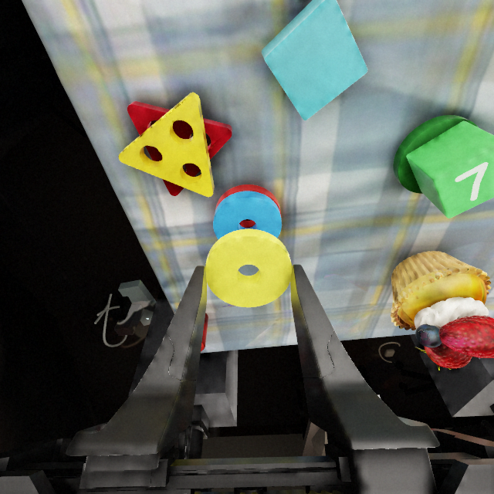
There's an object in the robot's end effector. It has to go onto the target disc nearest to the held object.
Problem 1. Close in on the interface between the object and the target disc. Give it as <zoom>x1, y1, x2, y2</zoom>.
<zoom>150, 190, 310, 350</zoom>
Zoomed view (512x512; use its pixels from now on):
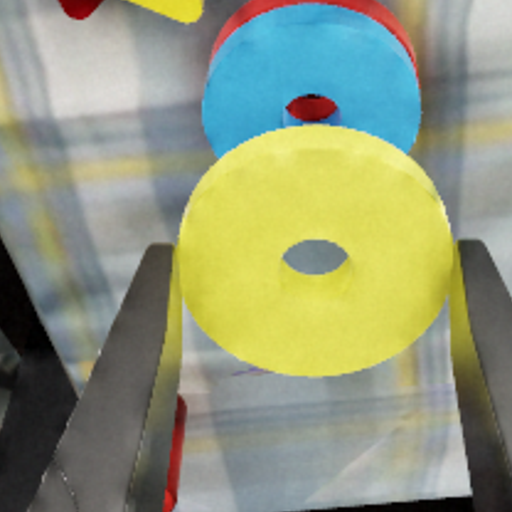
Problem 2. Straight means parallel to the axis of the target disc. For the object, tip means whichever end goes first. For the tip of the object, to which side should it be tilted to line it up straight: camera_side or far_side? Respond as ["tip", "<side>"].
["tip", "camera_side"]
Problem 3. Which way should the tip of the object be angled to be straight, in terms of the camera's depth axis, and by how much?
Toward the camera, 11°
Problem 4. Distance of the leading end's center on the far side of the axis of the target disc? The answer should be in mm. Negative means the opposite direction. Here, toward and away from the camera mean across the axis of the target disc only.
-2.9
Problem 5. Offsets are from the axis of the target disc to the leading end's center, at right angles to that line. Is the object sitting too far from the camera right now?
No
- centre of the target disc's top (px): (311, 119)
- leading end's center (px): (314, 244)
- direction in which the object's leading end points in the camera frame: [-0.01, -0.50, 0.87]
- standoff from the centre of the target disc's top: 38.3 mm
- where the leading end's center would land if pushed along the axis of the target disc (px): (312, 107)
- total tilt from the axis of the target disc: 11 degrees
